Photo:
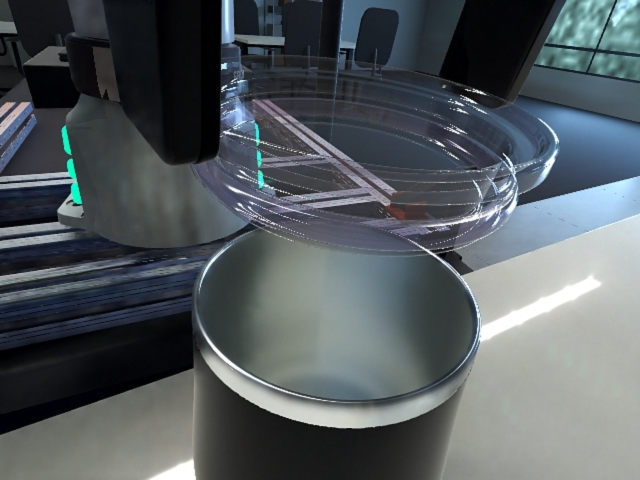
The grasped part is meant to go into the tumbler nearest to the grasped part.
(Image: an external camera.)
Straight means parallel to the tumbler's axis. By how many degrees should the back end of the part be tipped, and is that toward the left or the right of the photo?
2.8°, toward the left.

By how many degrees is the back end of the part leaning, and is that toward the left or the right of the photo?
2.8°, toward the right.

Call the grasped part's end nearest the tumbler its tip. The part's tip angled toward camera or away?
away

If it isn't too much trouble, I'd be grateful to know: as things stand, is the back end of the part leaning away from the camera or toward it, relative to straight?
Toward

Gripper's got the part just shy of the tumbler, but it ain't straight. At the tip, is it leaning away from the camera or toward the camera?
Away
